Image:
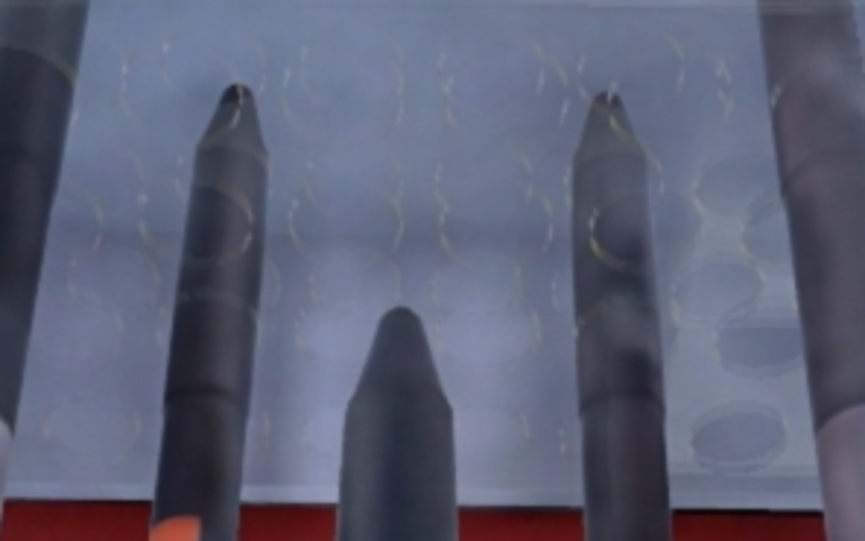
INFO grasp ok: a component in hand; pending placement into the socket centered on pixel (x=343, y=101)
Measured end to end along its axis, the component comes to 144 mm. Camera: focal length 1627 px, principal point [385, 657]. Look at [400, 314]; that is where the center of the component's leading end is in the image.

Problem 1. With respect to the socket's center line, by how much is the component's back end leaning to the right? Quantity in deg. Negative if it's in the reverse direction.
0
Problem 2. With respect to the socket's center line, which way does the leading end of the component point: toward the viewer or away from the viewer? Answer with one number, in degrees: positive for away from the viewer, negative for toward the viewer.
0
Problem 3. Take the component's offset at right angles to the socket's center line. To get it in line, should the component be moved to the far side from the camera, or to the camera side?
To the camera side, 3 mm.
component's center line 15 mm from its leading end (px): [398, 430]
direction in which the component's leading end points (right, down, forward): [0.02, -0.83, 0.56]
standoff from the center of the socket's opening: 29 mm
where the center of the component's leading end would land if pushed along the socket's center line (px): [402, 125]
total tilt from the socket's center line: 0°
